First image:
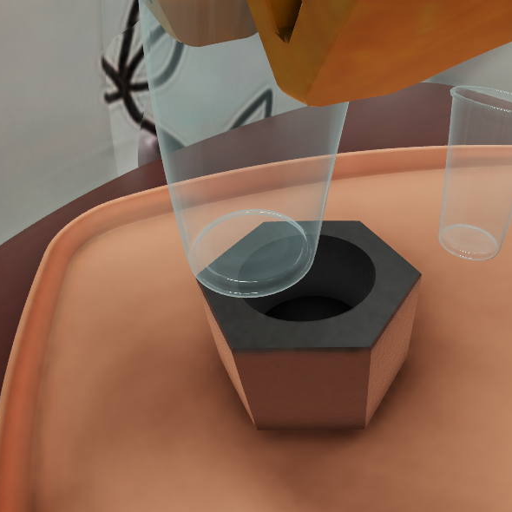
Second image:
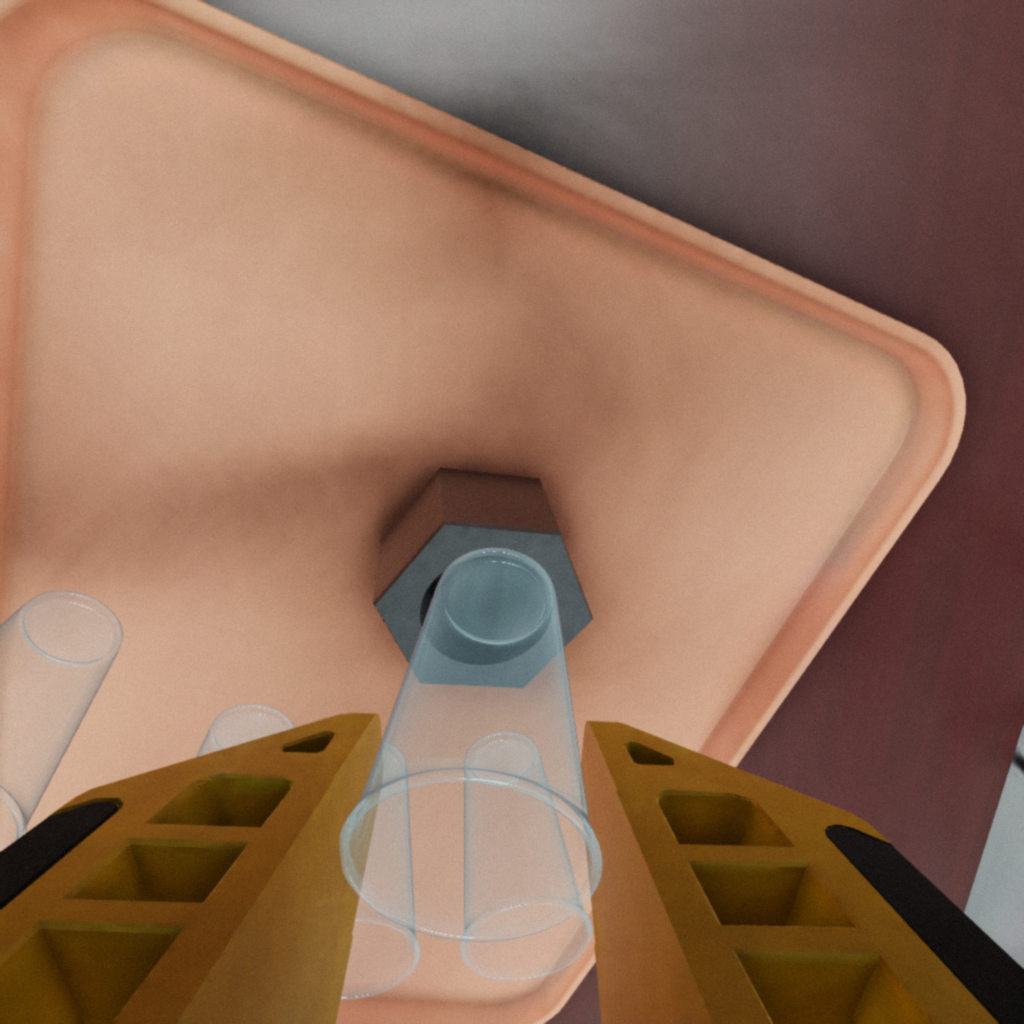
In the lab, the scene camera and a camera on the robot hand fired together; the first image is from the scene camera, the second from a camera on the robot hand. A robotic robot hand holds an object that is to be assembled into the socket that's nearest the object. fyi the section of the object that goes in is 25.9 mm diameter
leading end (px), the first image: [251, 249]
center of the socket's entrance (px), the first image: [306, 272]
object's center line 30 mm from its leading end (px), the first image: [251, 90]
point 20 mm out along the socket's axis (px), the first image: [302, 185]
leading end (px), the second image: [496, 598]
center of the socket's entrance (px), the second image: [487, 613]
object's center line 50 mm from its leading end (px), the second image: [472, 831]
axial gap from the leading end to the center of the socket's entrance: 10.5 mm
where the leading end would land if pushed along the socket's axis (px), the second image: [491, 569]
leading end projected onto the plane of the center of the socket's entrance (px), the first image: [258, 292]
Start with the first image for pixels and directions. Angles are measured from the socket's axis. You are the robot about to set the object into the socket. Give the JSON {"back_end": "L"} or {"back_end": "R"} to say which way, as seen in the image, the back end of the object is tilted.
{"back_end": "R"}
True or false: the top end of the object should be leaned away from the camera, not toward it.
True
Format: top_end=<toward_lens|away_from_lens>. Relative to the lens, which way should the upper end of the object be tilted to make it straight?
top_end=away_from_lens
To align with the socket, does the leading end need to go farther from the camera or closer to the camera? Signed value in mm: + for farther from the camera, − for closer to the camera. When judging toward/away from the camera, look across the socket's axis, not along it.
4.8
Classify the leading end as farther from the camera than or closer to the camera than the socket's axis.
closer
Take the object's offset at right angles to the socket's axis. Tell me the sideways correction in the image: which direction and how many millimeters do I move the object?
Right, 10.1 mm
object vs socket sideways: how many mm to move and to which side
10.1 mm, right
